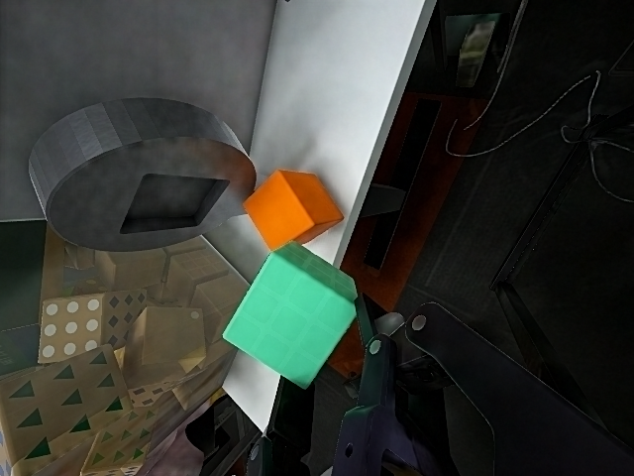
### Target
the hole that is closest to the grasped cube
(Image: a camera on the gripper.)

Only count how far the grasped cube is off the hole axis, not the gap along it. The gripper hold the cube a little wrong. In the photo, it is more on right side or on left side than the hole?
Right side
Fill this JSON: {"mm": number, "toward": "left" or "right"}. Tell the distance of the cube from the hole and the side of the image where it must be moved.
{"mm": 24.9, "toward": "left"}
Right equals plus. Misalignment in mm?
24.9 mm
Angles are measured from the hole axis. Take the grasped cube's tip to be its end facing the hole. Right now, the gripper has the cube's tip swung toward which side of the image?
Left
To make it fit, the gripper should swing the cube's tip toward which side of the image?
Right
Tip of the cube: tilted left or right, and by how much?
Left by 27°
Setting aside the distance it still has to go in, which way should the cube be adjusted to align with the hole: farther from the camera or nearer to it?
Farther
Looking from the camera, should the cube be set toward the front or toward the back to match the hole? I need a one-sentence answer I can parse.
It should be set toward the back.
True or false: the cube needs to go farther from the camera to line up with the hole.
True
